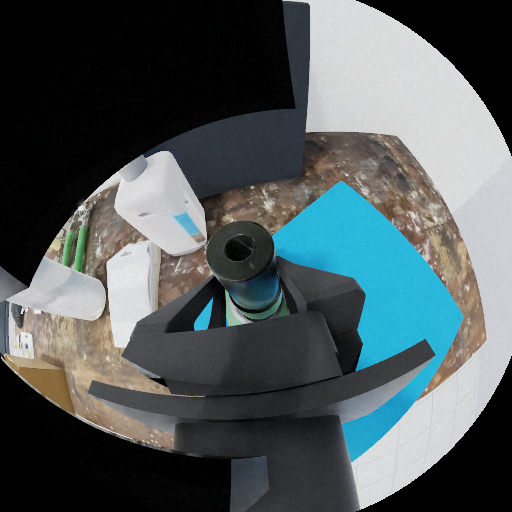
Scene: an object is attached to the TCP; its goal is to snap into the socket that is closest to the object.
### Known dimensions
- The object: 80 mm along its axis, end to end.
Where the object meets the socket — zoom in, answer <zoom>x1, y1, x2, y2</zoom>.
<zoom>200, 220, 340, 360</zoom>
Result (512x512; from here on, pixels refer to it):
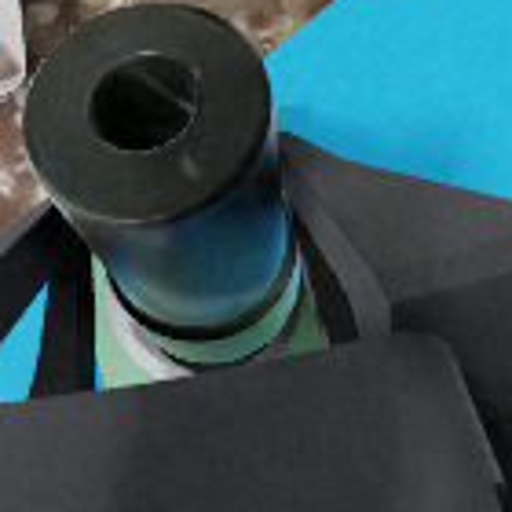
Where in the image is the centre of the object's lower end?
(211, 276)
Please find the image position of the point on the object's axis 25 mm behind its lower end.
(197, 239)
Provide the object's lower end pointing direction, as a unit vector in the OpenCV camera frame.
[0.13, 0.51, 0.85]
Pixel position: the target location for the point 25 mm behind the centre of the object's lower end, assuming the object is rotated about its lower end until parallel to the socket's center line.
(201, 259)
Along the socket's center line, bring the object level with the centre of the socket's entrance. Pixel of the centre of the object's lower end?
(216, 284)
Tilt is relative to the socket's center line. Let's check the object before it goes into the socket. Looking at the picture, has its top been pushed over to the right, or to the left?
Left
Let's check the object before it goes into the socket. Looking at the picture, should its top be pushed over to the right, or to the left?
Right
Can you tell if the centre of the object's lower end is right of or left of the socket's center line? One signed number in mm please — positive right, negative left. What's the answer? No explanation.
3.6
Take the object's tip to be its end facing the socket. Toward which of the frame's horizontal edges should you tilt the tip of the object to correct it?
Toward the top edge
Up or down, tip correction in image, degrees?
Up 10°
